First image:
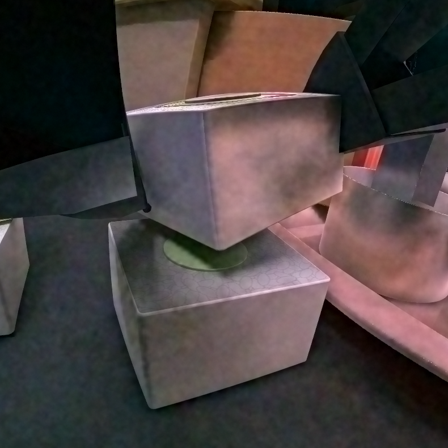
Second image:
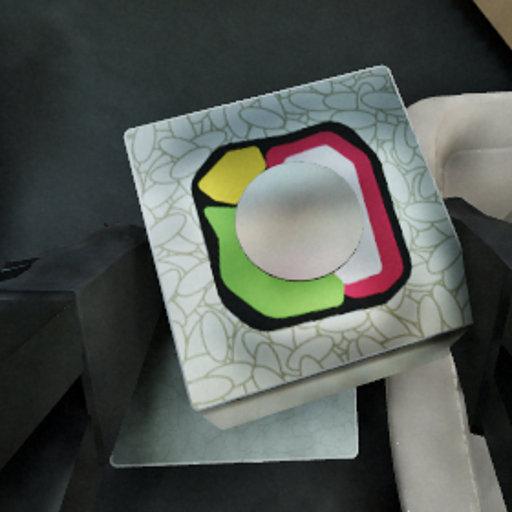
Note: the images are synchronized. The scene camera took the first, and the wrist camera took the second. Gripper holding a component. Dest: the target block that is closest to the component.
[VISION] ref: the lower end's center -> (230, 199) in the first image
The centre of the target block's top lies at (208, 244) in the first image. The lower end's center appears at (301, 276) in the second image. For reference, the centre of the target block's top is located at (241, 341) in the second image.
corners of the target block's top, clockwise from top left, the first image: (106, 219), (248, 209), (334, 276), (137, 313)
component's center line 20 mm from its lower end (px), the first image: (223, 113)
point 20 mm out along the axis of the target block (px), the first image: (221, 147)
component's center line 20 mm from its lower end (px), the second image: (299, 230)
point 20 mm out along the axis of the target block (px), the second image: (263, 317)
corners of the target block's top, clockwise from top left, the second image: (122, 224), (352, 236), (361, 458), (107, 469)
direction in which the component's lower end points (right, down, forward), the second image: [-0.04, 0.34, 0.94]
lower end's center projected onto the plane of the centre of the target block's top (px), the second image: (292, 286)
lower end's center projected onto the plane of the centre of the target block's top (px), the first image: (227, 224)
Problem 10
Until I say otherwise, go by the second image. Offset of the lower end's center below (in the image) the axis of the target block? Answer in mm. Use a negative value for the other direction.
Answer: -10
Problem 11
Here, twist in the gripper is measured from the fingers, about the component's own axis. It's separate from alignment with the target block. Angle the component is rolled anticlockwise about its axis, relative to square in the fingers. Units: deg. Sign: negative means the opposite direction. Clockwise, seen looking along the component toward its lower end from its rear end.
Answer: 16
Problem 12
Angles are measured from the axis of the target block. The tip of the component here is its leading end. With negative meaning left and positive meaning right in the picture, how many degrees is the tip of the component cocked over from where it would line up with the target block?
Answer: 13°
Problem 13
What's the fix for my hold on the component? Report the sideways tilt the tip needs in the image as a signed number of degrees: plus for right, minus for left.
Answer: -13°
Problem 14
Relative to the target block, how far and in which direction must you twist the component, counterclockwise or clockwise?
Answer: Twist it 15° clockwise.
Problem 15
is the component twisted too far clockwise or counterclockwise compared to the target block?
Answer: counterclockwise
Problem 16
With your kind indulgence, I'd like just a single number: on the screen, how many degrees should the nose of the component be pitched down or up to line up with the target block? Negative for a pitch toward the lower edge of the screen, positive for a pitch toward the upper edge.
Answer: +3°
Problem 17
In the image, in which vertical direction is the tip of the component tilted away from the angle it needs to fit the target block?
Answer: Down
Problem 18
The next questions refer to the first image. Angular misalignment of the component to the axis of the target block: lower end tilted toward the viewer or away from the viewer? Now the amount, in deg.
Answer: away, 3 deg
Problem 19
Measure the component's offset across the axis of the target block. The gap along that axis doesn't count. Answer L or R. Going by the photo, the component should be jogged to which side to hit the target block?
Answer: L
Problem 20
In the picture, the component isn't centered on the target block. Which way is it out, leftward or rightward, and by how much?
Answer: Rightward, 4 mm
